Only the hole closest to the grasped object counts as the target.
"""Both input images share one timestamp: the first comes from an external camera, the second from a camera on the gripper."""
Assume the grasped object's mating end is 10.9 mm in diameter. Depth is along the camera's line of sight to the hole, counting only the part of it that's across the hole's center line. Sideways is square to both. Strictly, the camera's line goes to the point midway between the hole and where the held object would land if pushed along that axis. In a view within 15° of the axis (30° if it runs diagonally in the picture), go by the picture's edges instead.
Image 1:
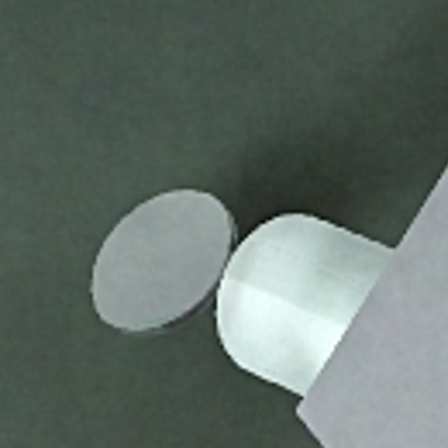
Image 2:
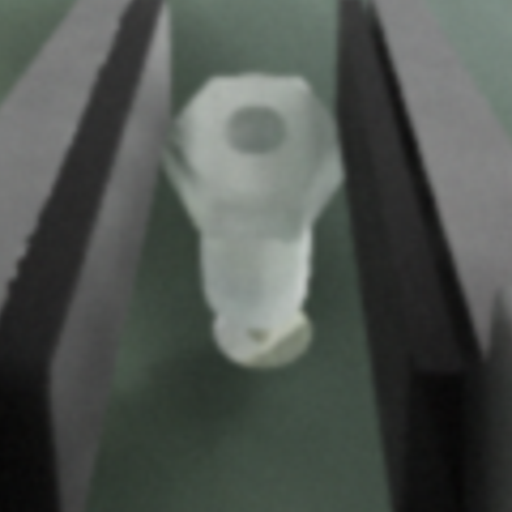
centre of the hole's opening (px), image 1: x=164, y=263
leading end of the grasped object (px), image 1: x=276, y=292
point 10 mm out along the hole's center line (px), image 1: x=238, y=335
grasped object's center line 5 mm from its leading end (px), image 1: x=323, y=312
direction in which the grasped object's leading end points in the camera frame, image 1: [-0.56, -0.25, 0.79]
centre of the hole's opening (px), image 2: x=263, y=327
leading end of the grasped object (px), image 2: x=255, y=284
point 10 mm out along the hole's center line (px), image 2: x=263, y=260
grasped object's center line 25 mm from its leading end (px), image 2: x=254, y=129
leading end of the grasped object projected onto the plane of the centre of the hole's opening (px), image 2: x=255, y=354
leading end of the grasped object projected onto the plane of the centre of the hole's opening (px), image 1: x=200, y=219

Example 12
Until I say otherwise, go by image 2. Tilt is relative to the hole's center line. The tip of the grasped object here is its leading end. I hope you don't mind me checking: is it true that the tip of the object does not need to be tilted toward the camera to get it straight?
No

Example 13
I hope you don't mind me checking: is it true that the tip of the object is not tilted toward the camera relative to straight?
Yes

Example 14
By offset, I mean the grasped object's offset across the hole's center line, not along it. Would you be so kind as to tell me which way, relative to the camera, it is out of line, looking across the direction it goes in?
Toward the camera

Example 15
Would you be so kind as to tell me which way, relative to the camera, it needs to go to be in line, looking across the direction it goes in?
Away from the camera

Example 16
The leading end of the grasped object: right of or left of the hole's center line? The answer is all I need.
left

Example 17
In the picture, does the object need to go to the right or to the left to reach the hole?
It needs to go to the right.
